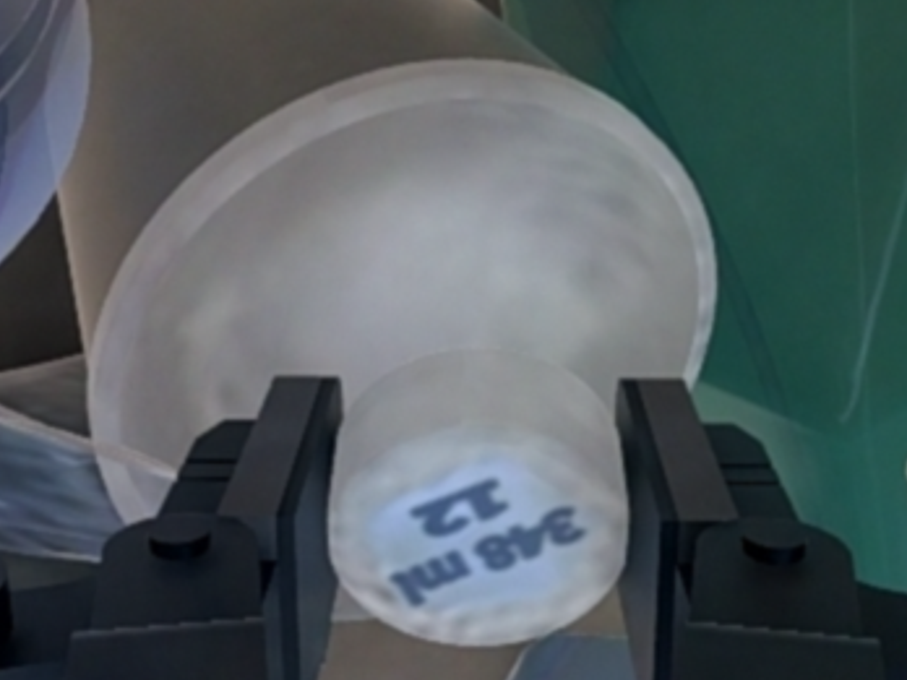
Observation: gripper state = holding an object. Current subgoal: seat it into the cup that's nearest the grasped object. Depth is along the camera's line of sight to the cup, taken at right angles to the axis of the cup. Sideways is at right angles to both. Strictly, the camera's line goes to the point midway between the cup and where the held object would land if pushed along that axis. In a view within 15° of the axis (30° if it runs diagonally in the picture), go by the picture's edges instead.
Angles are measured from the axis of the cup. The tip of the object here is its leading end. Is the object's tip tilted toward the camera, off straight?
No.

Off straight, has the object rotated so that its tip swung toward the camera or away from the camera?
Away from the camera

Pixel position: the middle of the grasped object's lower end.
(477, 458)

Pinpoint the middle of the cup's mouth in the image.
(427, 378)

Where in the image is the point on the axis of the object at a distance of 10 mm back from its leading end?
(478, 522)

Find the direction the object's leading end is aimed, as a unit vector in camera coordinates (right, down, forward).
[0.00, -0.57, 0.82]

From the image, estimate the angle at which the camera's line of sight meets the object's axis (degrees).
40 degrees

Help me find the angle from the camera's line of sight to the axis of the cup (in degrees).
42 degrees

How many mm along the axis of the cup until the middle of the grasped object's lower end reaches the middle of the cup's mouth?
15.0 mm

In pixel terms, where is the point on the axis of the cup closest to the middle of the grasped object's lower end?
(475, 458)

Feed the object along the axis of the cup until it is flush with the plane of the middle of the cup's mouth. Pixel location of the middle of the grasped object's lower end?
(429, 378)

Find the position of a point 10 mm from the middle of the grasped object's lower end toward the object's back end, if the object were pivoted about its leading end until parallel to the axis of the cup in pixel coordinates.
(514, 518)

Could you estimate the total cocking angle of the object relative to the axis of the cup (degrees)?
21 degrees
